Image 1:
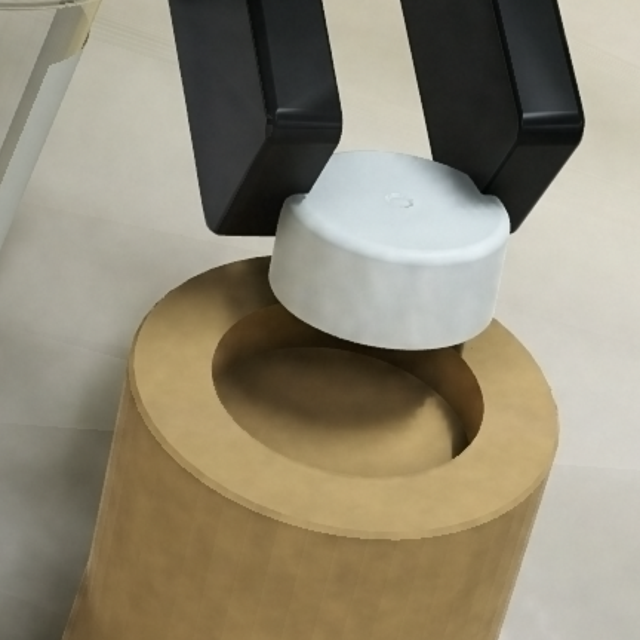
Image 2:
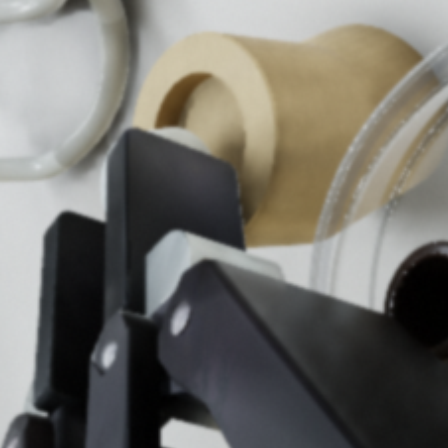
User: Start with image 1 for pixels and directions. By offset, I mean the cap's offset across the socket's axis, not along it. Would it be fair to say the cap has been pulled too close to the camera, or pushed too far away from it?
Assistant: pushed

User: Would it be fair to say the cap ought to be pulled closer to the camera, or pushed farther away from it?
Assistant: pulled

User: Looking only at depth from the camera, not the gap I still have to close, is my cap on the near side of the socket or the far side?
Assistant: It's on the far side.

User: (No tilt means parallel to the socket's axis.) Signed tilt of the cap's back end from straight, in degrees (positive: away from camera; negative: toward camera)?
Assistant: +8°

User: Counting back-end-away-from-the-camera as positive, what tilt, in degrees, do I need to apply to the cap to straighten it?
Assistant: -8 degrees

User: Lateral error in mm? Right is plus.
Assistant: 0.8 mm

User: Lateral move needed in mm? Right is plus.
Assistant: -0.8 mm

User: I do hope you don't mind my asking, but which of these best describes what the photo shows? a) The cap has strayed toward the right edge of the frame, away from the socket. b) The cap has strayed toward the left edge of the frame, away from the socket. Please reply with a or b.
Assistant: a

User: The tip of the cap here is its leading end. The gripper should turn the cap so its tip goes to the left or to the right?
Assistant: So the tip goes to the left.
